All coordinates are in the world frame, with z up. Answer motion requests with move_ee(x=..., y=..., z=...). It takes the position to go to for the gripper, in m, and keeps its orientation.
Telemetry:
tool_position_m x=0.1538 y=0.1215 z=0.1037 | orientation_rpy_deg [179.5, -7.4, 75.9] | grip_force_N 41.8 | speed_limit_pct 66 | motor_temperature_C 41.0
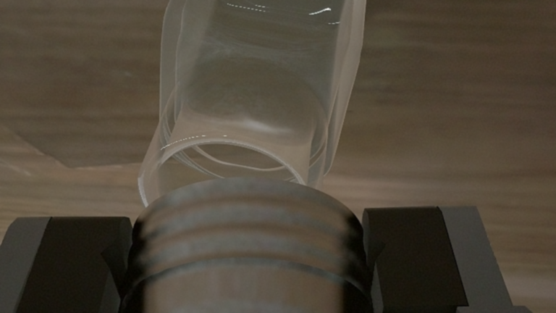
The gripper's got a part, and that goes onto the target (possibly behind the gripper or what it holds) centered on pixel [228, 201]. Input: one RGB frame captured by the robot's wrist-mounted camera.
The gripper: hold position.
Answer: move_ee(x=0.1538, y=0.1215, z=0.1037)
